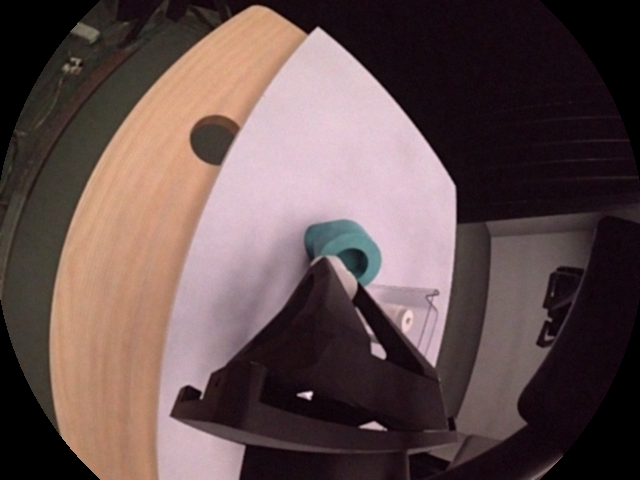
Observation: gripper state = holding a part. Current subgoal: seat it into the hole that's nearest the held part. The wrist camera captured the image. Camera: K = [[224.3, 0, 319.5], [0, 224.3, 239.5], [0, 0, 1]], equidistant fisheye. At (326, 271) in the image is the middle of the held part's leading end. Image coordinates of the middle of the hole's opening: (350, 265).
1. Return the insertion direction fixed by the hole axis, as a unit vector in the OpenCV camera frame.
[-0.09, -0.37, 0.92]
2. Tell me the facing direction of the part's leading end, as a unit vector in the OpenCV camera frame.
[-0.16, -0.30, 0.94]
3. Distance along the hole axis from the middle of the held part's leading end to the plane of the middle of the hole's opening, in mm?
4 mm
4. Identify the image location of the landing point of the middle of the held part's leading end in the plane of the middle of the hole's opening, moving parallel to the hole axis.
(325, 268)
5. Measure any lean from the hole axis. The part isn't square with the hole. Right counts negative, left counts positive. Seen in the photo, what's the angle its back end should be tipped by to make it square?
5°
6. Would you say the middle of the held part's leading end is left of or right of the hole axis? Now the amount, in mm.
left, 17 mm
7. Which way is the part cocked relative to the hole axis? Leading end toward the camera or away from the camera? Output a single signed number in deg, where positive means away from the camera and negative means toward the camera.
+3
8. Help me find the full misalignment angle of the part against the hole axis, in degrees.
6°
